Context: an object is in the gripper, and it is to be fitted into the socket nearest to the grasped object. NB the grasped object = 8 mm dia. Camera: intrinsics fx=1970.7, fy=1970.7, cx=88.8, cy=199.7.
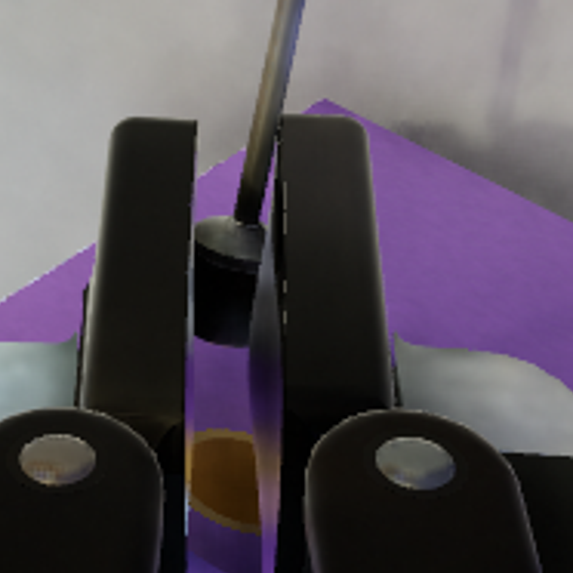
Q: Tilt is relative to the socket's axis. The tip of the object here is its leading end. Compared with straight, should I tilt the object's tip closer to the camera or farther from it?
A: Farther from the camera.
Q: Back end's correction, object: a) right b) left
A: a
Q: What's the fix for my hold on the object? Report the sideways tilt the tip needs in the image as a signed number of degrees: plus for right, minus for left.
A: -6°
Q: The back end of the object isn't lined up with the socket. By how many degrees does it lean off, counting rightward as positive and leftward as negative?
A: -6°
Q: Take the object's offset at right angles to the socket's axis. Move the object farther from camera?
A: No
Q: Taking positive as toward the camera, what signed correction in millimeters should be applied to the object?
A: +3.6 mm
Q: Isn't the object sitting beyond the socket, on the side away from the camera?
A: Yes
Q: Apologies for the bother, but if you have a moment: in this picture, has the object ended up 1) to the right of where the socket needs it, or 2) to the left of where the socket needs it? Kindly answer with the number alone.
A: 2
